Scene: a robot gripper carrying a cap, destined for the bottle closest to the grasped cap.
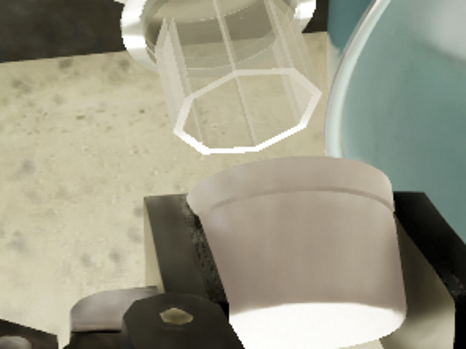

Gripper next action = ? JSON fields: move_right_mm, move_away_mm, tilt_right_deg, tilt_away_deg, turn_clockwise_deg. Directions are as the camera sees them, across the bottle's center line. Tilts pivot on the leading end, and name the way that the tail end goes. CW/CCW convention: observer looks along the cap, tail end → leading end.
{"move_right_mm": -2.3, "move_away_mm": 3.8, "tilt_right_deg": 9, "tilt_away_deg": -7, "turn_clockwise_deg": 0}
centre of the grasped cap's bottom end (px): (286, 194)
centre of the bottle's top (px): (246, 113)
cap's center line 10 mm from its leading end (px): (294, 260)
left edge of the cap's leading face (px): (187, 205)
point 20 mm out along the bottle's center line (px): (278, 223)
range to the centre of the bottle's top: 17.9 cm
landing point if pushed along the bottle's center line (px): (257, 96)
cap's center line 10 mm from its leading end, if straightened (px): (305, 255)
